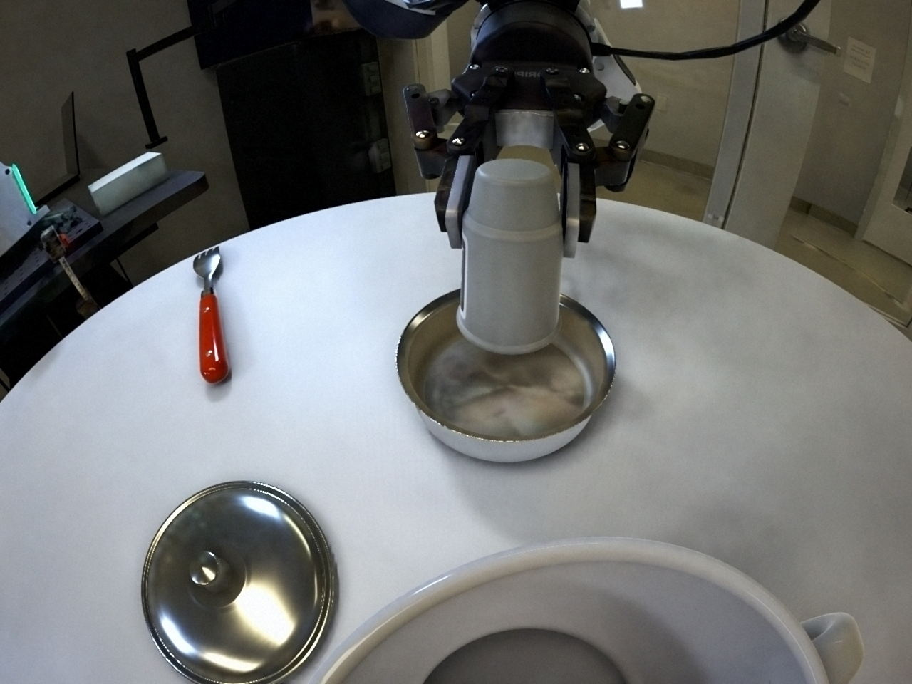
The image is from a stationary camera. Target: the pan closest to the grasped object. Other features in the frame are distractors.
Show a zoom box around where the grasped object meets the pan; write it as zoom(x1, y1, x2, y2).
zoom(160, 80, 680, 600)
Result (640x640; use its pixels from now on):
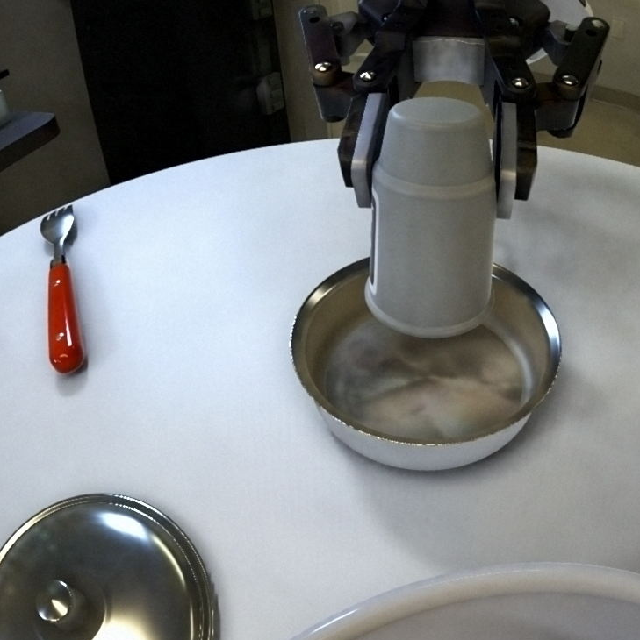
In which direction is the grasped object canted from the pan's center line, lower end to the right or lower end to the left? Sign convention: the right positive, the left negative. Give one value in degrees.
-1
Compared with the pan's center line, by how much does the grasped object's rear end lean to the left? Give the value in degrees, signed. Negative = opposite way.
-1
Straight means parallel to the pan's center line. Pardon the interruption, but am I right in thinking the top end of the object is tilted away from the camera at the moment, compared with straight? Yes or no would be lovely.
Yes
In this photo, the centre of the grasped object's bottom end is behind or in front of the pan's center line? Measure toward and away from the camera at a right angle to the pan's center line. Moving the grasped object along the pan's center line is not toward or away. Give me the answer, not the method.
Behind
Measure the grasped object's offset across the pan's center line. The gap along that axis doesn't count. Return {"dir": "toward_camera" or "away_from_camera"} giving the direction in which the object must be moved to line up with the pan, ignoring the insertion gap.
{"dir": "toward_camera"}
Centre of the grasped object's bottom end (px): (429, 297)
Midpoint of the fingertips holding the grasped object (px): (433, 201)
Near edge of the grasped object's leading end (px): (427, 341)
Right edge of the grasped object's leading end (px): (492, 300)
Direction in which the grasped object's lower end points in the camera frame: [0.03, 0.74, 0.67]
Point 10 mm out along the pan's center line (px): (427, 308)
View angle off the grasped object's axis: 51°
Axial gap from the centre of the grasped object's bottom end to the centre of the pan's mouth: 8.4 mm
